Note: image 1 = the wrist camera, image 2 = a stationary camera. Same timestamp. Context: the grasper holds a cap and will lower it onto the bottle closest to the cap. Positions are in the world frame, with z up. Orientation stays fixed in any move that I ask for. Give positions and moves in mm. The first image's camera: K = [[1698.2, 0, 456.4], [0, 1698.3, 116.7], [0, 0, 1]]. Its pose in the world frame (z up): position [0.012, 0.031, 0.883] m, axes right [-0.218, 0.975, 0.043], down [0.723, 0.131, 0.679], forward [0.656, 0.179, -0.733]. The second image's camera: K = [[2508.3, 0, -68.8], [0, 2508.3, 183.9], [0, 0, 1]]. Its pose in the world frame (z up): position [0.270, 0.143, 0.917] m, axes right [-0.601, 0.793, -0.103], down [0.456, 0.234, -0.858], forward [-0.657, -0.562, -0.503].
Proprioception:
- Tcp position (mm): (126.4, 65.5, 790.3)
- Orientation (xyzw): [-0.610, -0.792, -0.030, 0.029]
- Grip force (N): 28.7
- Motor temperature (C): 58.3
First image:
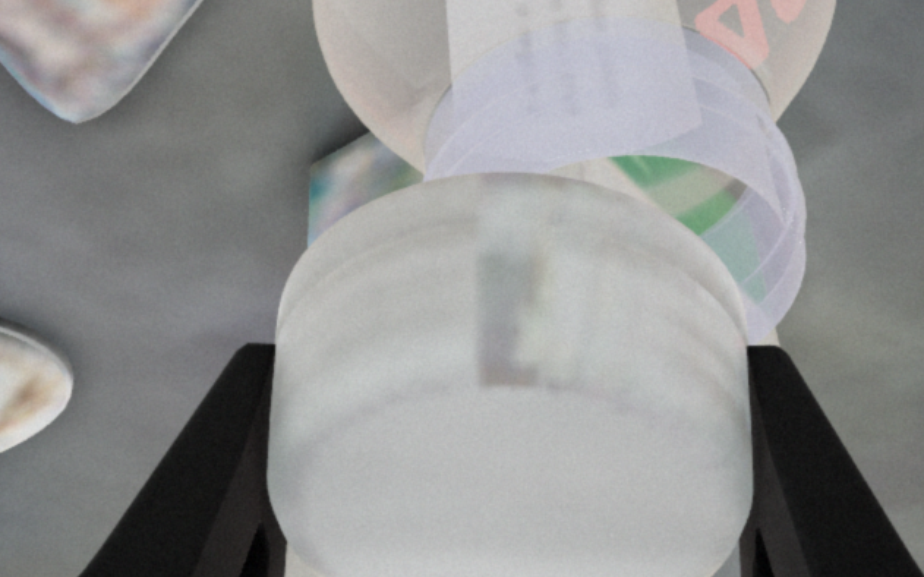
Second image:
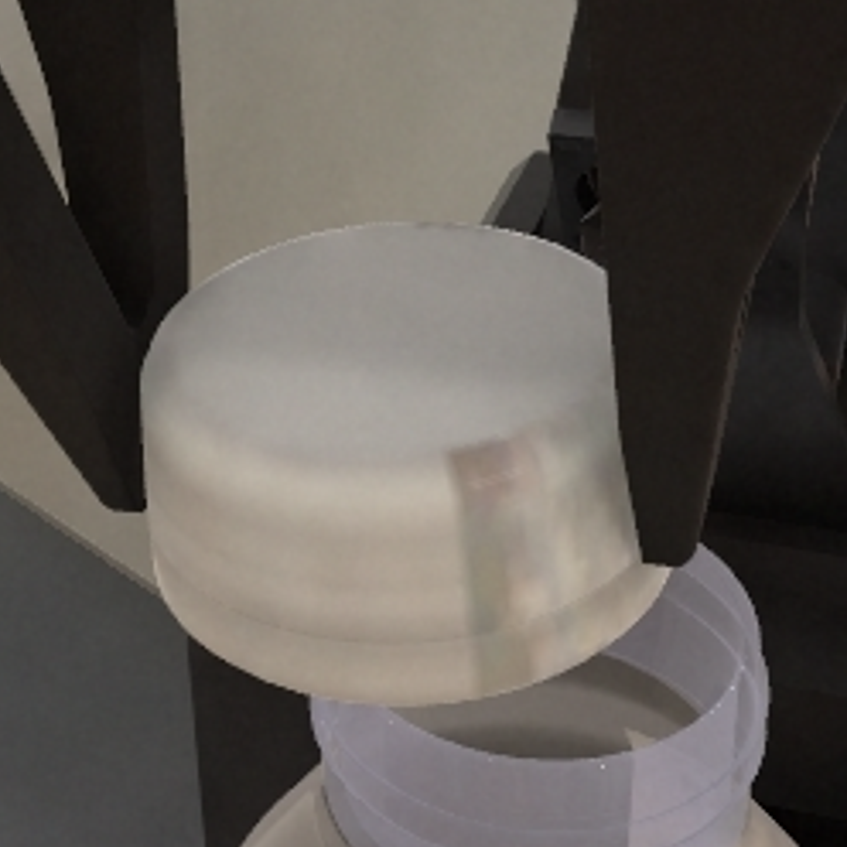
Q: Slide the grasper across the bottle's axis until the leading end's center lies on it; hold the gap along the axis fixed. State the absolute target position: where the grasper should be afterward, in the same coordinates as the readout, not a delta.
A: (123.9, 75.5, 790.3)
